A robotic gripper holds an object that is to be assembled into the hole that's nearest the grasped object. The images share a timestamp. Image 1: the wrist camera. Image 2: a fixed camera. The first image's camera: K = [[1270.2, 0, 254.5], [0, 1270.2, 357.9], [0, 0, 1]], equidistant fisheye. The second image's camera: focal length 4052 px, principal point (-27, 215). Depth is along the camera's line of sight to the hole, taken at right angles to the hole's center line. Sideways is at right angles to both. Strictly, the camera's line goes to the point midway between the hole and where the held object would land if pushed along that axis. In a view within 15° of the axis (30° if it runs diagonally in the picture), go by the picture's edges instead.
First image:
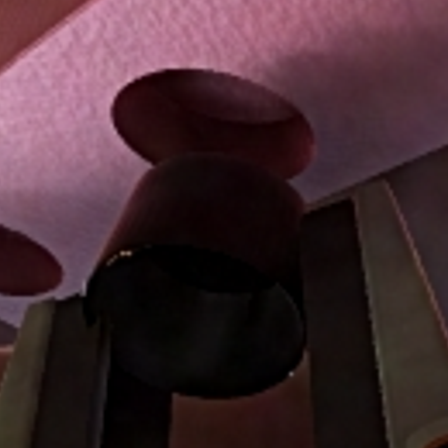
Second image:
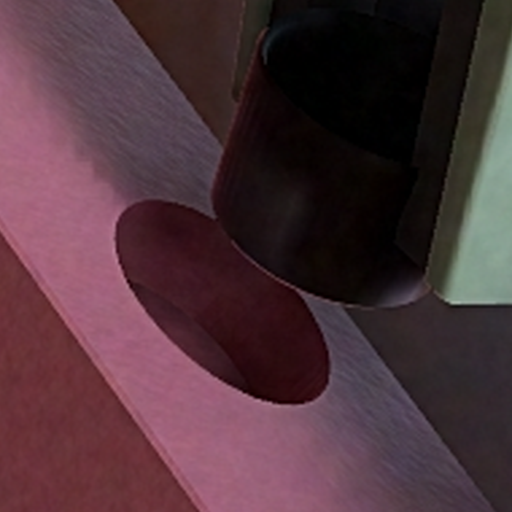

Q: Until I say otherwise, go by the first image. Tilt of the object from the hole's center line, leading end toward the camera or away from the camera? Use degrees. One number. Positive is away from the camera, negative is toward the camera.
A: 16
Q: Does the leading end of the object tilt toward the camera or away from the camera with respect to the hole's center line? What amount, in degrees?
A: away, 16 degrees
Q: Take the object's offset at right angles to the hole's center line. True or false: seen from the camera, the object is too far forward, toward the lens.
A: False
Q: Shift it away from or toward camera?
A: Toward
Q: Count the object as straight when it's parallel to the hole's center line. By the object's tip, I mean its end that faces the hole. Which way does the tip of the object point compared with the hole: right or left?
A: Right
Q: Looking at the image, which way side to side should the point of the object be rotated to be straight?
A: Left
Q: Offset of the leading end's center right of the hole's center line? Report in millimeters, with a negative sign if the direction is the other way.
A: 4
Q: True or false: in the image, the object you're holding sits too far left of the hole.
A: False
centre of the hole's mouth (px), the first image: (212, 132)
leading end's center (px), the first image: (222, 219)
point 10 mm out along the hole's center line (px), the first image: (198, 194)
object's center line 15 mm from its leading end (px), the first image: (200, 300)
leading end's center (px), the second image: (320, 238)
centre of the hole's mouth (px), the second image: (223, 301)
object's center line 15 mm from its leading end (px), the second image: (374, 123)
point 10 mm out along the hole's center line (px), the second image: (281, 238)
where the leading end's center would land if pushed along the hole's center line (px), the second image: (257, 305)
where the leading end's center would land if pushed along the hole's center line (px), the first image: (237, 152)
